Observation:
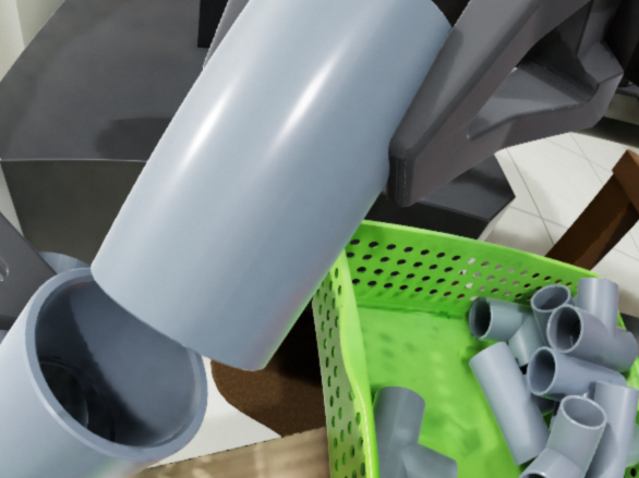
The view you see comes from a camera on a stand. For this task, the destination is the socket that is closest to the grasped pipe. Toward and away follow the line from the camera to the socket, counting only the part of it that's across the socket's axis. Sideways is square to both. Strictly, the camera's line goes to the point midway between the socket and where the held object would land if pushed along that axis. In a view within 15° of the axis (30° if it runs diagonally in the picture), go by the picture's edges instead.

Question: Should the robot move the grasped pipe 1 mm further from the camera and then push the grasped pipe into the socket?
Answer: Not yet. That move goes the wrong way. Swing the grasped pipe's rear end 19° toward the bottom of the picture and 24° nearer to the camera, pivoting on its leading end. Move the grasped pipe 1 mm nearer to the camera. Then push it straight in.
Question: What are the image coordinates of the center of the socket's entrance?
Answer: (125, 355)
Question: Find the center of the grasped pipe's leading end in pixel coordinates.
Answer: (180, 312)
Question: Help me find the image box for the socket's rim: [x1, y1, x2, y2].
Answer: [36, 277, 199, 445]
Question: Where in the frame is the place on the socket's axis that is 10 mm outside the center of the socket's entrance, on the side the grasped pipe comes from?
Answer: (157, 327)
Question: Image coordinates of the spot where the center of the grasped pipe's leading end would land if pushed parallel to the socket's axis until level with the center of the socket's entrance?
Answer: (129, 355)
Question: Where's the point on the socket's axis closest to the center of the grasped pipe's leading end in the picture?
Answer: (176, 311)
